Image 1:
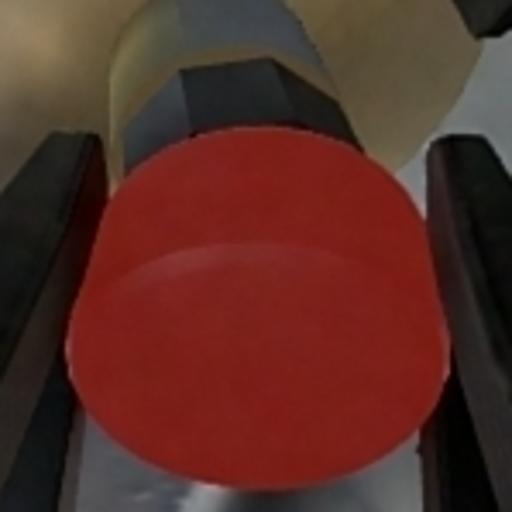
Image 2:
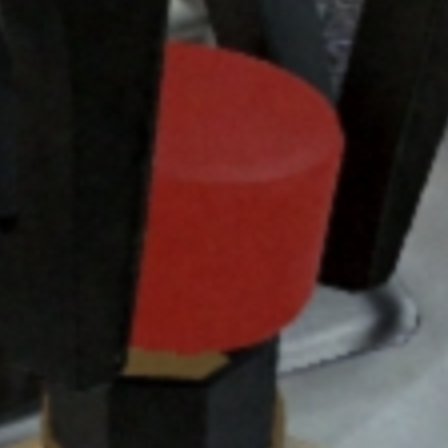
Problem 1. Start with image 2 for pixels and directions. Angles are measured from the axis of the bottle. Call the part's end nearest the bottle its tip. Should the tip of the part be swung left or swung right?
It should be swung right.

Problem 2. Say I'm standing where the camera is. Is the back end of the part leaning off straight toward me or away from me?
Away

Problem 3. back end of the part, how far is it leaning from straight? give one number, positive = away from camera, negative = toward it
+8°

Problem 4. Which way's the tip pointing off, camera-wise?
Toward the camera.
